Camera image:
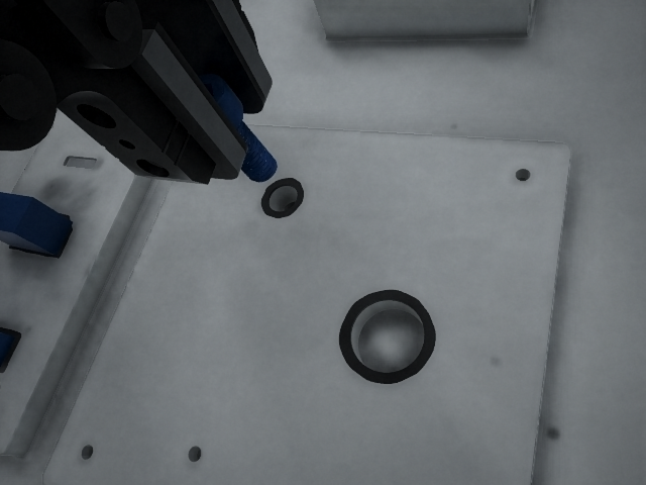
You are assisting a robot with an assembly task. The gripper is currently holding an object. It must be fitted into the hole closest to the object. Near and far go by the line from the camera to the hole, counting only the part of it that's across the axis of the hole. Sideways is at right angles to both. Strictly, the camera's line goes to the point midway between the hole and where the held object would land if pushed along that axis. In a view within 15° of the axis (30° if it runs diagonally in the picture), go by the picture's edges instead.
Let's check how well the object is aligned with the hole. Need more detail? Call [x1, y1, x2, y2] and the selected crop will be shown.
[220, 130, 330, 240]
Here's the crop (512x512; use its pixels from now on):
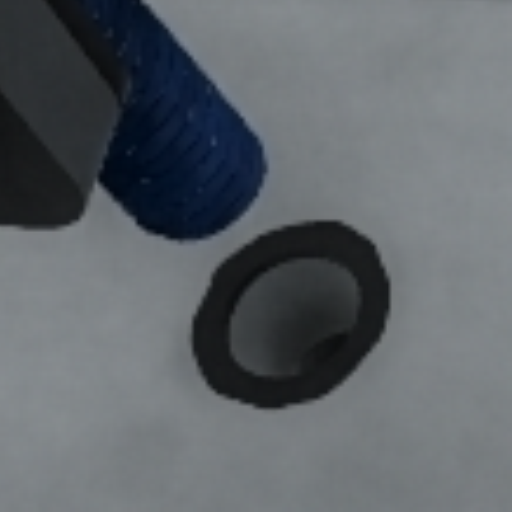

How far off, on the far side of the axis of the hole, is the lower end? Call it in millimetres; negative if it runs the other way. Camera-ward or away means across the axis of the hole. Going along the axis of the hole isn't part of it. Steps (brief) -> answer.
Lower end at [199, 182], hole at [290, 313]
Gap along the axis ≈ 13.9 mm
Pushed straight in, it lands at [290, 308]
Its miss has a component of 4.6 px away from the camera
Scale that way ≈ 13.26 px/mm
Offset = 4.6 / 13.26 = 0.3 mm
So: 0.3

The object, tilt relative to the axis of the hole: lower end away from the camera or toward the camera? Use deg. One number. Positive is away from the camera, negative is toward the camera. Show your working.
If it were straight, the object would be seen about 41° from end-on
It's seen about 45° from end-on
Its top leans 45 - 41 = 4° away from the camera, so its lower end points toward the camera
So: -4
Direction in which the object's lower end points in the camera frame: [0.37, 0.42, 0.83]
